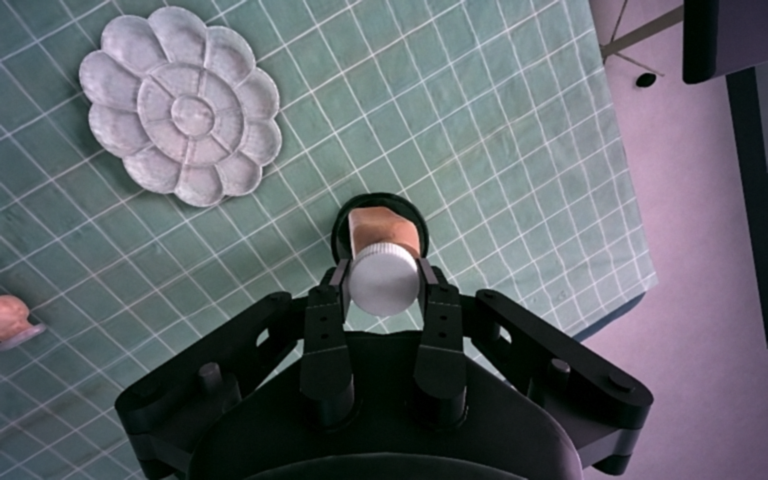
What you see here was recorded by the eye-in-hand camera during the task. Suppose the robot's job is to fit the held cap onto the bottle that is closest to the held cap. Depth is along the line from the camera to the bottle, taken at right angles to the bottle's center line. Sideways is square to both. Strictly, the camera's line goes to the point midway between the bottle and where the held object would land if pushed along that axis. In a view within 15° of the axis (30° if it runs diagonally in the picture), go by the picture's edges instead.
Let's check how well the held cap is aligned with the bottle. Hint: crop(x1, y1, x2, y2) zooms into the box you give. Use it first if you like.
crop(320, 200, 480, 360)
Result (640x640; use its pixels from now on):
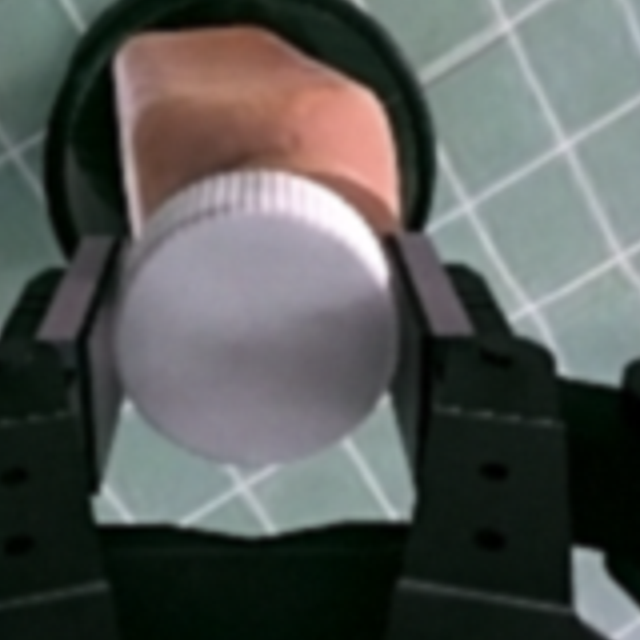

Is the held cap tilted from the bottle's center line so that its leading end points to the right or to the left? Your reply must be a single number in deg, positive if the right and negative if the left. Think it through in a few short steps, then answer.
Leading end at (255, 296)
10 mm back along its center line: (255, 325)
If it were straight, that would be at (266, 320)
The difference has a component of 12.4 px to the left
At about 6.98 px/mm, that's 12.4 / 6.98 = 1.8 mm
Its rear end leans asin(1.8 / 10) = 10° that way, so its leading end points to the right
So: 10
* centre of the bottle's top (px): (307, 276)
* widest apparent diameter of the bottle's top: 217 px
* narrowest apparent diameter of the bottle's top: 200 px
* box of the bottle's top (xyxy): [201, 172, 410, 376]
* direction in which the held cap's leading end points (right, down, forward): [0.00, -0.29, 0.96]
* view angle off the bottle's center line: 23°
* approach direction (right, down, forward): [-0.16, -0.22, 0.96]
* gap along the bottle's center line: 6.5 mm
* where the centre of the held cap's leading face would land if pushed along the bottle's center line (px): (248, 282)
